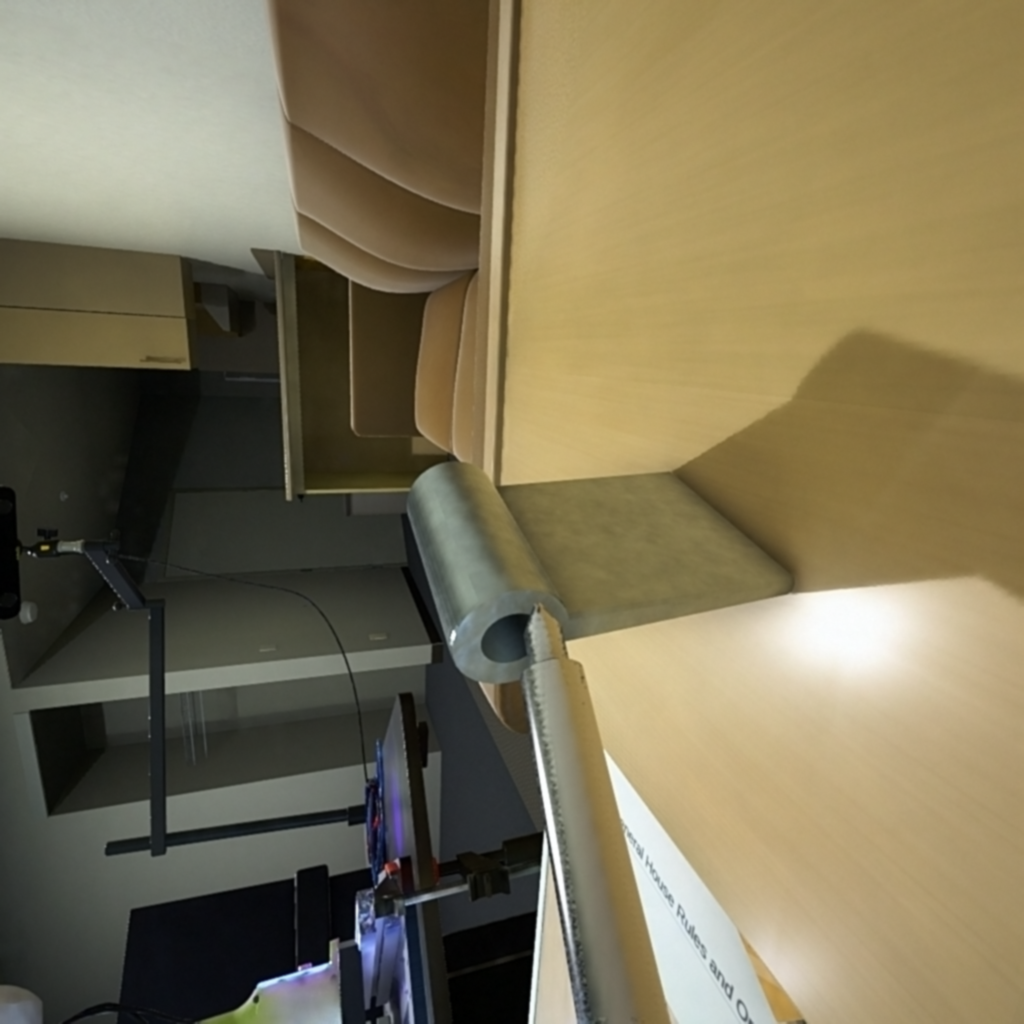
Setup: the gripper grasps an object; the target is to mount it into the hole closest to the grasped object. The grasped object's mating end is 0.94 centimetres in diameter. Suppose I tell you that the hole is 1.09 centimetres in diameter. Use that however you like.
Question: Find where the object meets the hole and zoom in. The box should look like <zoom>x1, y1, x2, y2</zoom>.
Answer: <zoom>310, 410, 700, 800</zoom>
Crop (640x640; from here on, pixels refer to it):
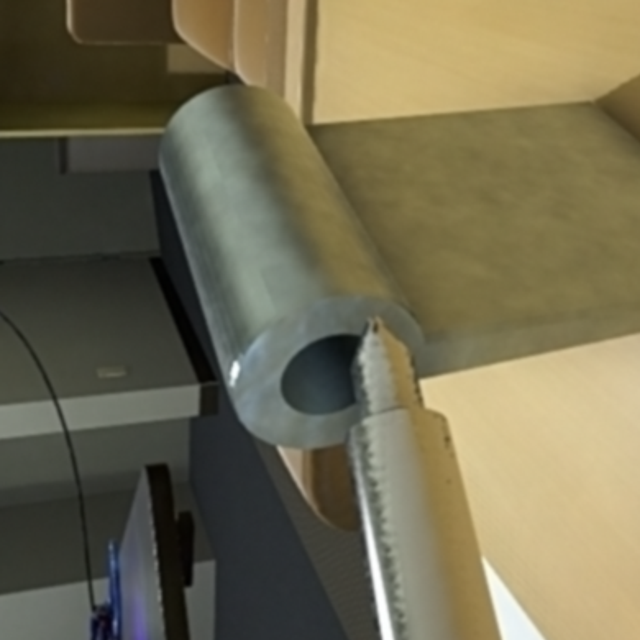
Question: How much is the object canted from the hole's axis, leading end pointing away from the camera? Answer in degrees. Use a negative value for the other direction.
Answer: -13
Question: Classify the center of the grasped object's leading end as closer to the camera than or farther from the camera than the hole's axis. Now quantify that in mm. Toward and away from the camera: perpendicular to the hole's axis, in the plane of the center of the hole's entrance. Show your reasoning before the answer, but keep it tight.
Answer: Leading end at (373, 319), hole at (331, 375)
Gap along the axis ≈ 2.9 mm
Pushed straight in, it lands at (363, 301)
Its miss has a component of 52.1 px closer to the camera
Scale that way ≈ 7.11 px/mm
Offset = 52.1 / 7.11 = 7.3 mm
Final answer: 7.3 mm closer
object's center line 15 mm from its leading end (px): (402, 465)
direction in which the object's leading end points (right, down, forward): [-0.14, -0.74, 0.66]
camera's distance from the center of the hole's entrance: 10.1 cm
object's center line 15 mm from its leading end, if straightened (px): (432, 431)
